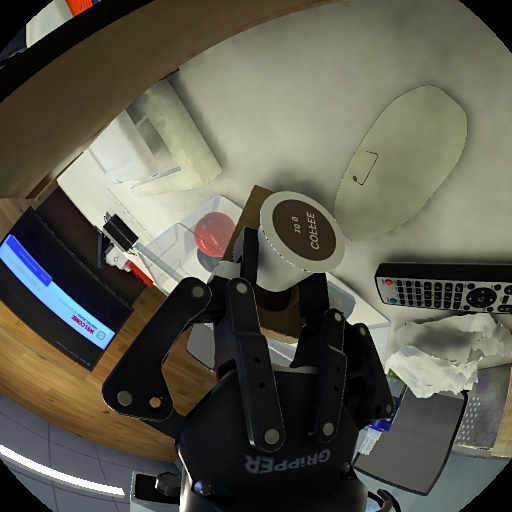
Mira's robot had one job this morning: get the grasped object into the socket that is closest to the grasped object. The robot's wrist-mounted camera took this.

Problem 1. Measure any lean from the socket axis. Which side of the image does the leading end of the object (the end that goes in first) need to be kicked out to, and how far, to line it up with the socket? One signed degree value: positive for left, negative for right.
-10°

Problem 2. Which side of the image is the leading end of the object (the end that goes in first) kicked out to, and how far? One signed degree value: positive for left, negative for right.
10°

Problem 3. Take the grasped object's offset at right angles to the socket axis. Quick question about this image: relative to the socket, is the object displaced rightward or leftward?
It's displaced leftward.

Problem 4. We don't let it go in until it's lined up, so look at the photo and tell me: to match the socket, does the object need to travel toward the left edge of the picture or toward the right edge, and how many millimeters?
Toward the right edge, 3.8 mm

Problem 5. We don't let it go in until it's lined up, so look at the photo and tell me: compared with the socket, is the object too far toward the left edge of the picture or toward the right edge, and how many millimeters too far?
Toward the left edge, 3.8 mm

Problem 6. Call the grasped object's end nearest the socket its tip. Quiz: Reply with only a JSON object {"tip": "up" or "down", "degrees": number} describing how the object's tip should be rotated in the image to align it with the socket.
{"tip": "up", "degrees": 6}

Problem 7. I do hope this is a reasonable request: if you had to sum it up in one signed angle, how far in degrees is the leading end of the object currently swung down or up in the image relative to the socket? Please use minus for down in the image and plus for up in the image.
-6°

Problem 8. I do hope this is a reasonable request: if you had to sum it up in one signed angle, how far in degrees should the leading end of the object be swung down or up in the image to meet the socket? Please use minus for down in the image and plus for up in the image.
+6°

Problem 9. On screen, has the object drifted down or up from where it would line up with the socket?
Up

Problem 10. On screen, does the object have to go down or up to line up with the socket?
Down
